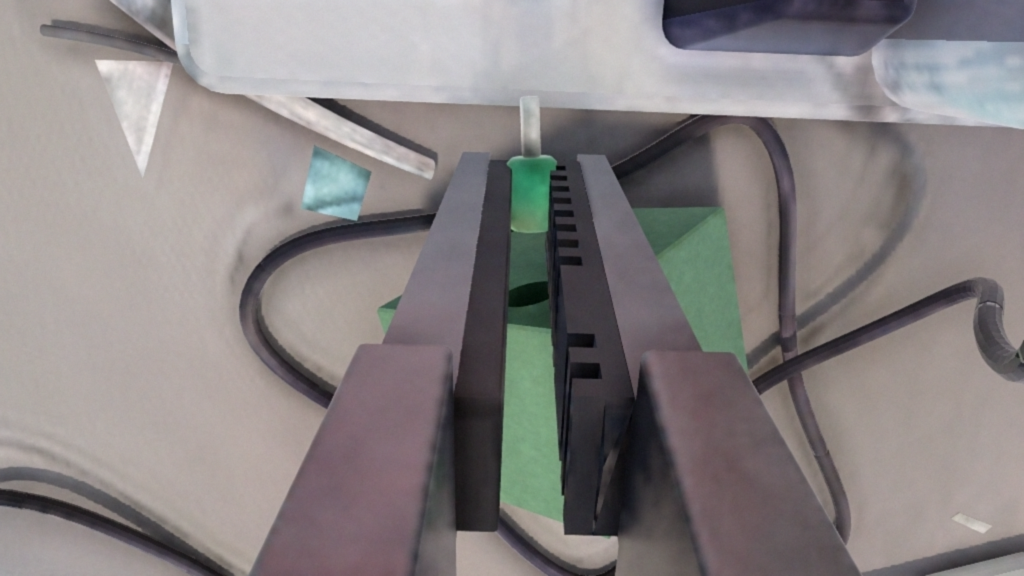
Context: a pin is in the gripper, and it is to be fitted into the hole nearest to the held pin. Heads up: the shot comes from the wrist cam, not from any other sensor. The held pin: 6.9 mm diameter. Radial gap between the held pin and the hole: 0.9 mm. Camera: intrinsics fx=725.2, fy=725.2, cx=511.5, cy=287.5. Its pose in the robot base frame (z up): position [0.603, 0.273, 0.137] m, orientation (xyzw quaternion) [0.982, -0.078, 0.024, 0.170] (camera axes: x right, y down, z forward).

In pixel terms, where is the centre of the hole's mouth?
(529, 293)
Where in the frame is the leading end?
(533, 227)
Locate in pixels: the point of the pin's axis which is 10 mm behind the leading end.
(531, 150)
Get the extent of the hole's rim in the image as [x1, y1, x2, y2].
[499, 281, 560, 307]
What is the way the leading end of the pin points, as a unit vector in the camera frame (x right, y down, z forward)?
[0.04, 0.96, 0.29]
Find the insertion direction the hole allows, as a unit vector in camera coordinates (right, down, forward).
[0.24, 0.91, 0.34]
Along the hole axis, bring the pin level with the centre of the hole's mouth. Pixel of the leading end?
(550, 297)
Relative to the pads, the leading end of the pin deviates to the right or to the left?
right
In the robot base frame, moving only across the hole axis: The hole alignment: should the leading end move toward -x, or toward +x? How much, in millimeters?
2.5 mm -x
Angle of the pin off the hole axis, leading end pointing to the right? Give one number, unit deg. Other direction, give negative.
-11.5
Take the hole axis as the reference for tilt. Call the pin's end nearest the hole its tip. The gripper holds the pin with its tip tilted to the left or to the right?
The tip is tilted to the left.
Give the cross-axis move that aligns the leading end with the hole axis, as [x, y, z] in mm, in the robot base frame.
[-2.5, -0.2, -3.3]
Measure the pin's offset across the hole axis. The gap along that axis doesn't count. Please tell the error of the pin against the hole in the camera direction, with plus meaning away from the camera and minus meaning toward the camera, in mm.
-3.3 mm
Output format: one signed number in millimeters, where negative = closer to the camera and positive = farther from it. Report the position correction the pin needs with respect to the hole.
3.3
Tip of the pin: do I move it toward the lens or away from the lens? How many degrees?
Away from the lens, 3.2°
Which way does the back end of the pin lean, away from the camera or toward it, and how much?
Away from the camera, 3.2 degrees.
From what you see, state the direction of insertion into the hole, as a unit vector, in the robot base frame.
[0.09, -1.00, 0.00]
